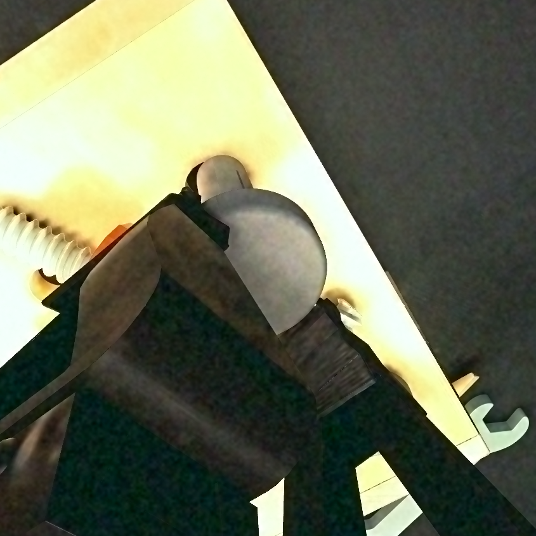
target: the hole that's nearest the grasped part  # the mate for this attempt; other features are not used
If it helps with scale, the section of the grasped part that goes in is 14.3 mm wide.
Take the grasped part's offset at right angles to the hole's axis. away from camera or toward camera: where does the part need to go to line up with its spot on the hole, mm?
away from camera, 3 mm
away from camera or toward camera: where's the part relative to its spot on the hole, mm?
toward camera, 3 mm
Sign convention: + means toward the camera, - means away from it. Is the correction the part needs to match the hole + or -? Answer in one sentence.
The correction is -.
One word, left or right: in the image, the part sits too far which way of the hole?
right
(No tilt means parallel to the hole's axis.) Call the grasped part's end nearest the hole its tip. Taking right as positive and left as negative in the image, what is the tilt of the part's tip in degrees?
-4°
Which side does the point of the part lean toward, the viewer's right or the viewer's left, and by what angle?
The viewer's left, 4°
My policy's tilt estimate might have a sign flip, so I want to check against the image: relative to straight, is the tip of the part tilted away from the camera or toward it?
The tip is tilted toward the camera.
